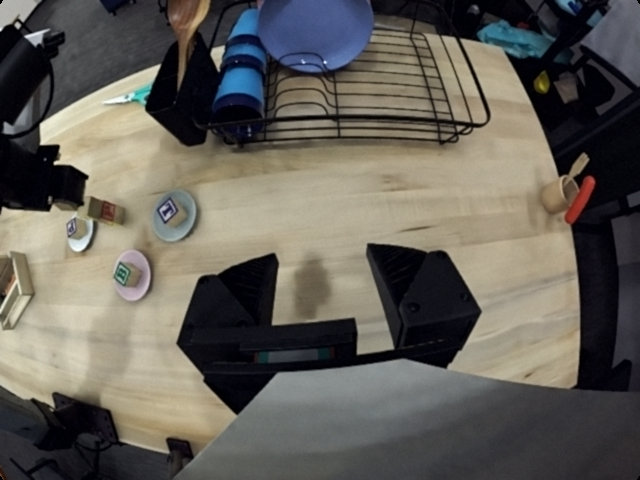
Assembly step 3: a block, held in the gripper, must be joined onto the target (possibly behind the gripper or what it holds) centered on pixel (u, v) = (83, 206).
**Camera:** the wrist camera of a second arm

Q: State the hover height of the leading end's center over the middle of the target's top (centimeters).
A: 2.53
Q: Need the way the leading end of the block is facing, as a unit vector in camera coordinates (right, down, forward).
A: [-0.33, 0.26, 0.91]
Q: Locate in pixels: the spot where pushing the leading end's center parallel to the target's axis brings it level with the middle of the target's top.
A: [83, 206]
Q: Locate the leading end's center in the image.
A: [71, 201]
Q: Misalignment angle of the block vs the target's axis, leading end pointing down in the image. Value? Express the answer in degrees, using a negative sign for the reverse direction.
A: 12
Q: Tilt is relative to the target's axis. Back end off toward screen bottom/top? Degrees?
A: Toward screen top, 12°
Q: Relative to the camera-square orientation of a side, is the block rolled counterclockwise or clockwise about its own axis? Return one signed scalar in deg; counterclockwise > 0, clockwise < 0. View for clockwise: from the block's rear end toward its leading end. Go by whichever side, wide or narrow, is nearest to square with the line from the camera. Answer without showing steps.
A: 29
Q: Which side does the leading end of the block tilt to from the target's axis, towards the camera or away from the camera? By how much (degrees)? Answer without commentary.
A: 18° away
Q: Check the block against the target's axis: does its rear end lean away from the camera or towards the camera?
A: towards
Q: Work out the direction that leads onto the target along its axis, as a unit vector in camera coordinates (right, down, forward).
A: [0.02, 0.16, 0.99]
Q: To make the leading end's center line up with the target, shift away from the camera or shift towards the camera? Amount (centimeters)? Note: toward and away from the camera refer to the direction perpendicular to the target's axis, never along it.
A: Hard to tell from this view: probably between 0.90 cm towards and 0.30 cm away. I'd look again from closer, or from another side.
